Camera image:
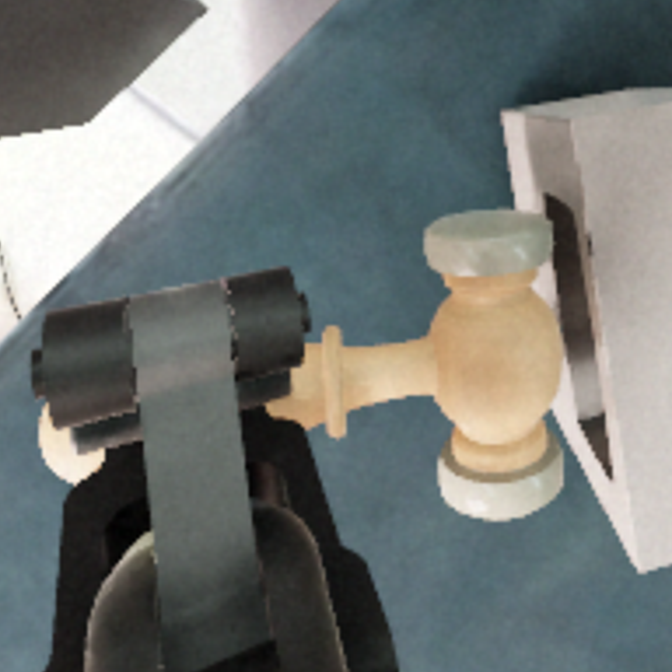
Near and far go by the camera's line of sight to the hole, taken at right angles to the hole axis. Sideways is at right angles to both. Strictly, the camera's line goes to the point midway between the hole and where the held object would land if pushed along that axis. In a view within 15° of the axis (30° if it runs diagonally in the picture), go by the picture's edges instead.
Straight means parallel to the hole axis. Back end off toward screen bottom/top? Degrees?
Toward screen top, 4°

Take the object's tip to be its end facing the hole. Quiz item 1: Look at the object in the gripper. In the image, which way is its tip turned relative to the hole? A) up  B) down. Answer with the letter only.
B

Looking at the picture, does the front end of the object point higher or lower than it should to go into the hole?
lower

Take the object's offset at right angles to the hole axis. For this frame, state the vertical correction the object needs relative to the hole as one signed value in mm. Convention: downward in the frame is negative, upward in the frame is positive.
+2.8 mm

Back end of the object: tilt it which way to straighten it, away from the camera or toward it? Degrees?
Away from the camera, 6°
